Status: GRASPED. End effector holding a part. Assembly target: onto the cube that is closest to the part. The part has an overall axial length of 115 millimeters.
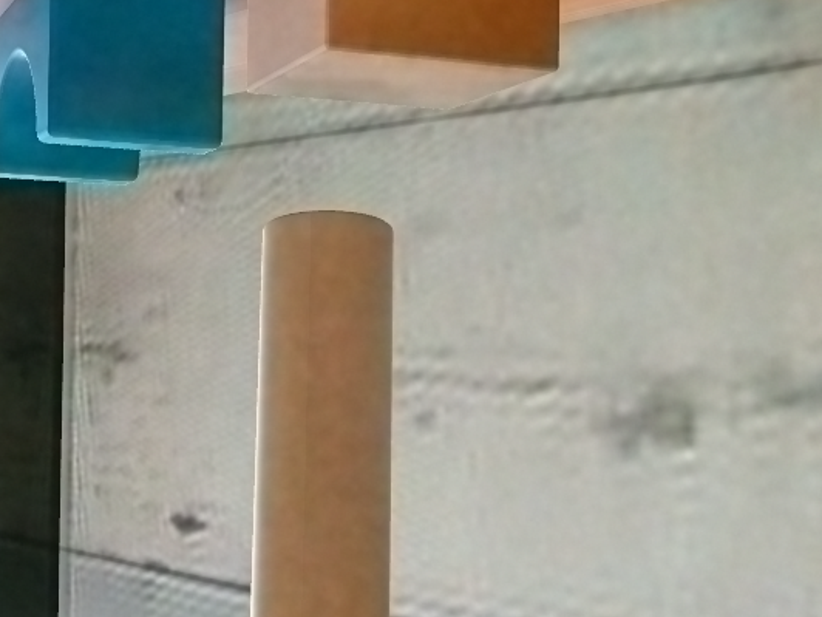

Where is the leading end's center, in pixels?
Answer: (328, 228)
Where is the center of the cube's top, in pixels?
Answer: (395, 83)
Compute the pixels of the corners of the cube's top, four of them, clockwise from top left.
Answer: (243, 93), (326, 48), (562, 71), (450, 110)
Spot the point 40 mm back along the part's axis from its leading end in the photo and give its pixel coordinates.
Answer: (324, 572)
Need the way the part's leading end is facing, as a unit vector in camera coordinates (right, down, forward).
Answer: [0.02, -0.98, 0.21]
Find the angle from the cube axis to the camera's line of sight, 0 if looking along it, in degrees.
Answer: 79 degrees
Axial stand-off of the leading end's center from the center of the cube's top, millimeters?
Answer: 18.2 mm
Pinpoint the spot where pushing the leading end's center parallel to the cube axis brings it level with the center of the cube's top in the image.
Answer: (330, 74)
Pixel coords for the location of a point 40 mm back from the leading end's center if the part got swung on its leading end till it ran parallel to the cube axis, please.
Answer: (322, 568)
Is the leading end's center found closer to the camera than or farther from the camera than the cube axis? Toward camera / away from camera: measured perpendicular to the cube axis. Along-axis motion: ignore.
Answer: Closer
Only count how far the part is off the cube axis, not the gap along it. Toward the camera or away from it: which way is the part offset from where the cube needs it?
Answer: Toward
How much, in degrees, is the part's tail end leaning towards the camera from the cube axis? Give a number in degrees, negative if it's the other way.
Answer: 11
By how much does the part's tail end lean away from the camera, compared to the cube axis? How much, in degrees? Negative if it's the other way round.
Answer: -11
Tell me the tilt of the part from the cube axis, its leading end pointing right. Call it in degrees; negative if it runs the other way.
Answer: -1
